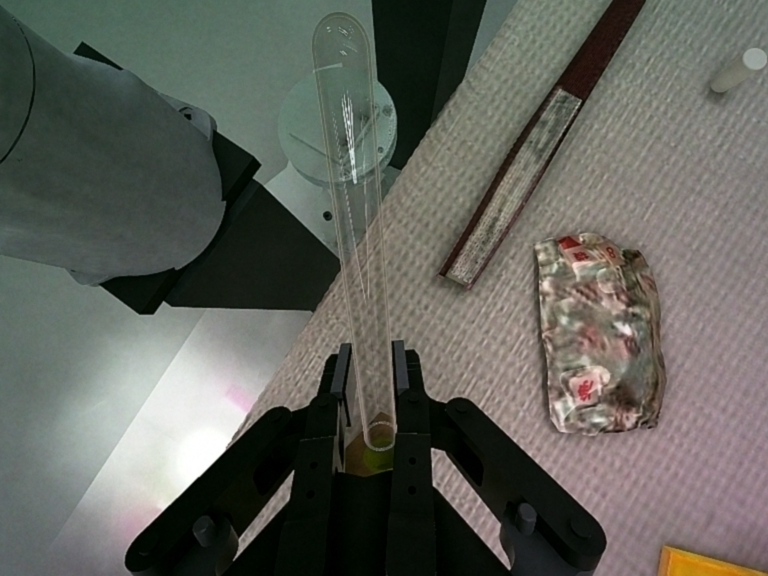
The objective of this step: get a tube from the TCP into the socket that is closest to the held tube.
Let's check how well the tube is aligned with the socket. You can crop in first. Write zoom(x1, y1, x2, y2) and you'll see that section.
zoom(250, 340, 470, 560)
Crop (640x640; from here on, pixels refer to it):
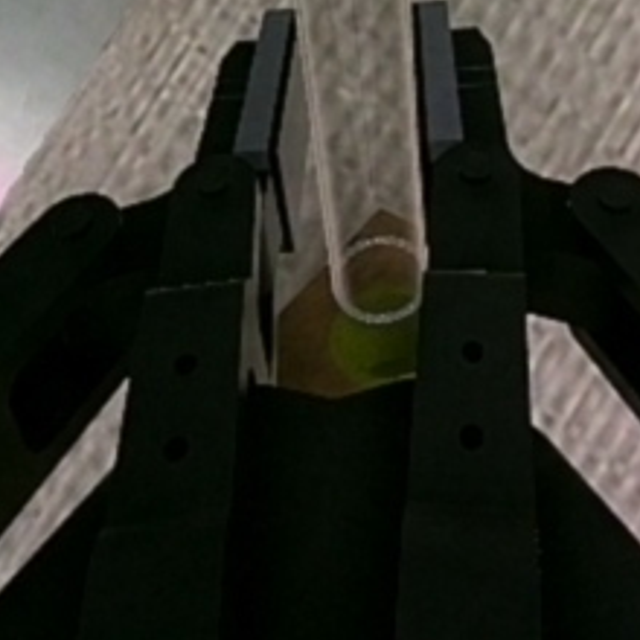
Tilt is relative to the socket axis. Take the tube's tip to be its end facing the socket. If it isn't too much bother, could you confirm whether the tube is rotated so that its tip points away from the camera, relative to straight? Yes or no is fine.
Yes
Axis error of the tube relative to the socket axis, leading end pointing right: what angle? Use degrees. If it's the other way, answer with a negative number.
0
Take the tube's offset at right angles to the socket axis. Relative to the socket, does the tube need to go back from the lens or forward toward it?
Back from the lens, 2 mm.
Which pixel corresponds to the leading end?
(381, 279)
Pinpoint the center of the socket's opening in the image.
(390, 333)
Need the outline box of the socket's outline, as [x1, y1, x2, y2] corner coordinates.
[341, 293, 439, 378]
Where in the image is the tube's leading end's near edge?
(385, 323)
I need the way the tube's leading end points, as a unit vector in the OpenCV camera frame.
[0.07, 0.89, 0.45]
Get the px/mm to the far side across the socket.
4.0
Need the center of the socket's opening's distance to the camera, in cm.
22.7 cm
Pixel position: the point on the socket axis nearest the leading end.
(384, 271)
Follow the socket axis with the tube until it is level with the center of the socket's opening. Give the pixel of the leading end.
(387, 341)
